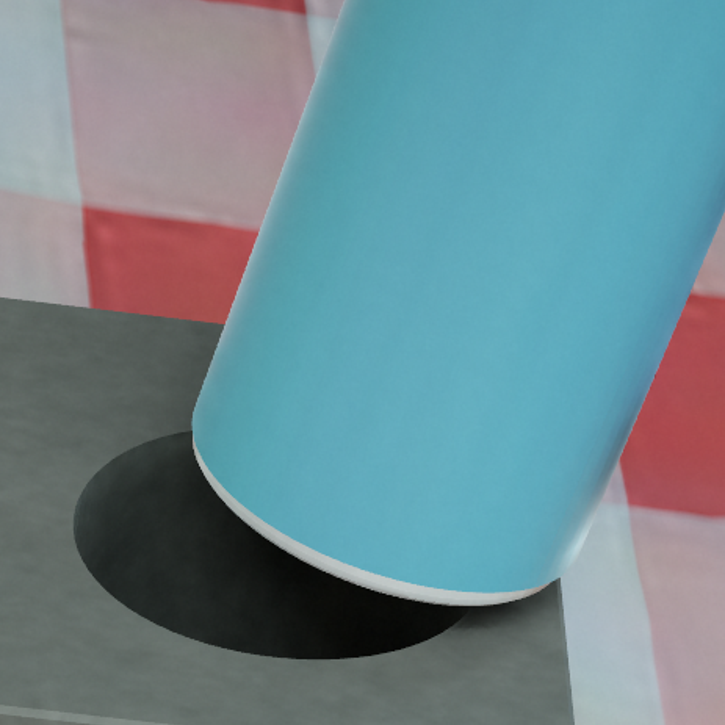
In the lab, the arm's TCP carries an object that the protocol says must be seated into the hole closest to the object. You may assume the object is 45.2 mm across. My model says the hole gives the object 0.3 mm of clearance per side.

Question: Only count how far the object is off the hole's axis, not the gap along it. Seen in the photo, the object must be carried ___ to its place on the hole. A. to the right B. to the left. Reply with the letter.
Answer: B
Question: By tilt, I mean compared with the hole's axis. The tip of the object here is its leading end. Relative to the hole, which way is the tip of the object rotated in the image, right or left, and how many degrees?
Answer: Left, 10 degrees
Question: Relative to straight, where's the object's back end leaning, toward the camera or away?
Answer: It's leaning away from the camera.
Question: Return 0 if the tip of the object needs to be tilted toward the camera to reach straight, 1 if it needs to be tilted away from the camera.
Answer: 1
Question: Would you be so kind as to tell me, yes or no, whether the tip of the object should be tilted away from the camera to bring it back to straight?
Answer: Yes
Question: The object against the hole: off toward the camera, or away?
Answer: away
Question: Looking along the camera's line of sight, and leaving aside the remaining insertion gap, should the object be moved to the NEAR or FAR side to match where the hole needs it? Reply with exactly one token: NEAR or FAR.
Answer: NEAR
